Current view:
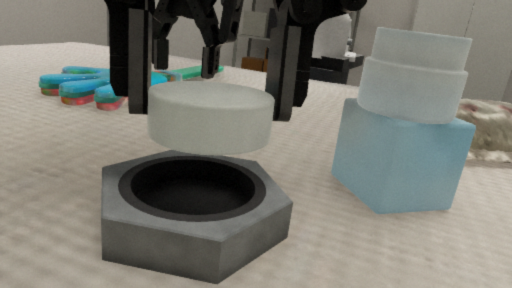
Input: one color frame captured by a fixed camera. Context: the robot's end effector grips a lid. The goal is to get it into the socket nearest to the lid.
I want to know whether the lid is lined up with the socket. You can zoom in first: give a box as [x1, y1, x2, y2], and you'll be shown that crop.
[70, 38, 320, 288]
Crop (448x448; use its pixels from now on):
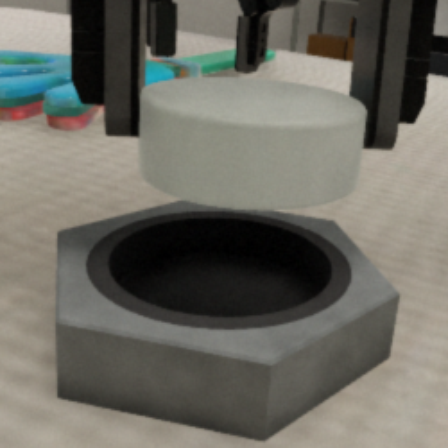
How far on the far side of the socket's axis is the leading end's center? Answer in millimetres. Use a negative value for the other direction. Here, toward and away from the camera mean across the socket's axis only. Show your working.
Leading end at (250, 173), socket at (223, 260)
Gap along the axis ≈ 23.2 mm
Pushed straight in, it lands at (243, 263)
Its miss has a component of 2.0 px towards the camera
Scale that way ≈ 1.82 px/mm
Offset = 2.0 / 1.82 = 1.1 mm
=> -1.1
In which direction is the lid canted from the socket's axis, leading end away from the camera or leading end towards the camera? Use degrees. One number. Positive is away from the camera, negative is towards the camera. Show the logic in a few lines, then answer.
If it were straight, the lid would be seen about 71° from end-on
It's seen about 73° from end-on
Its top leans 73 - 71 = 2° away from the camera, so its leading end points towards the camera
=> -2
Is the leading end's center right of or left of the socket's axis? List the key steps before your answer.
Leading end at (250, 173), socket at (223, 260)
Gap along the axis ≈ 23.2 mm
Pushed straight in, it lands at (243, 263)
Its miss has a component of 20.4 px right
Scale that way ≈ 4.13 px/mm
Offset = 20.4 / 4.13 = 4.9 mm
=> right
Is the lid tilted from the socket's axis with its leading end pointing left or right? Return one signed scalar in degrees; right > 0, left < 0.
+1
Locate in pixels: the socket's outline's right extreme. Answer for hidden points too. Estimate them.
(331, 266)
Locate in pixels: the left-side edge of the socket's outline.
(110, 253)
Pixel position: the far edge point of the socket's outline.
(228, 218)
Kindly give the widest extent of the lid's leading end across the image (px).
220 px
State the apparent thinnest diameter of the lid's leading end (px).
66 px
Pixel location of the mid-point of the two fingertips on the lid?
(253, 118)
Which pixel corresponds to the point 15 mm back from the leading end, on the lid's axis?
(254, 110)
